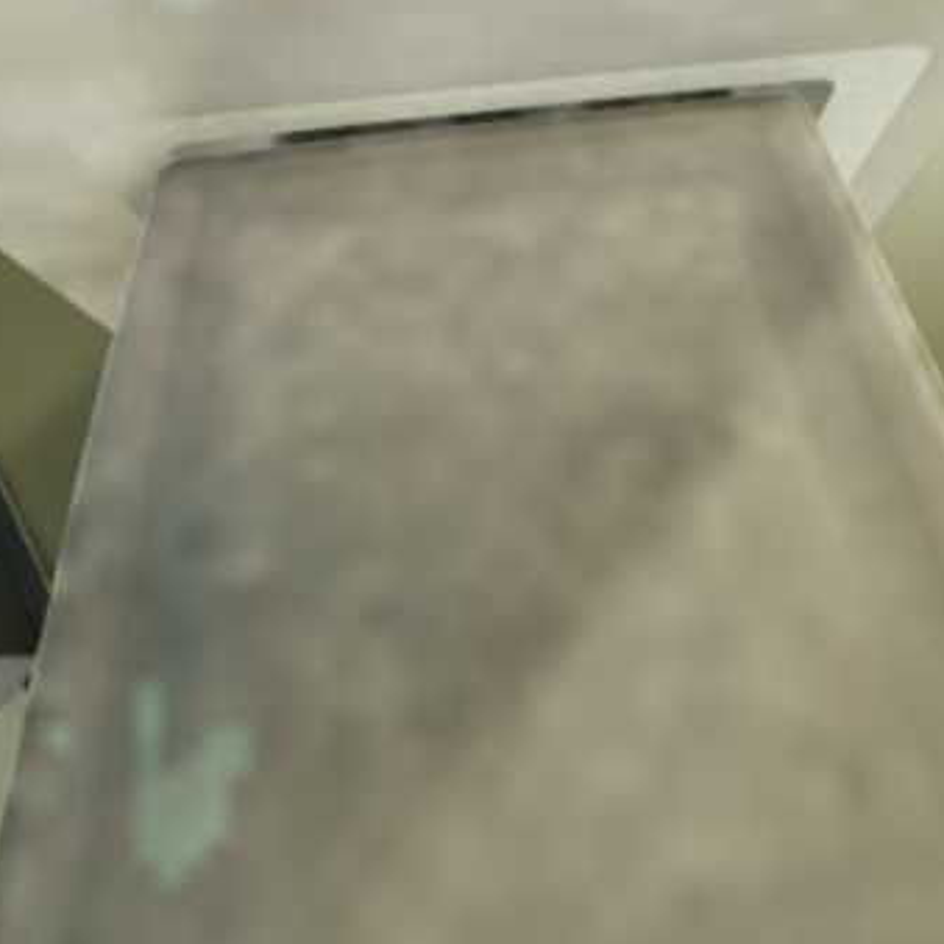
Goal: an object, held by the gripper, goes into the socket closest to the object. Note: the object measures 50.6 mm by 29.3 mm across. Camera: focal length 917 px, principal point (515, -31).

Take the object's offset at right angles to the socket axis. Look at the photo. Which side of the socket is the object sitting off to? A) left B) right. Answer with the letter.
A

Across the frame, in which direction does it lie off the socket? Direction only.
left

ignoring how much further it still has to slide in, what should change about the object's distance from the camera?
make it farther

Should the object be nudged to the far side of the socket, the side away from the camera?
Yes

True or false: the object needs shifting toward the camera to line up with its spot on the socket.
False

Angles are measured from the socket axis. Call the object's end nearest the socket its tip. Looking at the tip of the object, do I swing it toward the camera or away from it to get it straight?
Toward

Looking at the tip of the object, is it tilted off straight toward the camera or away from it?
Away
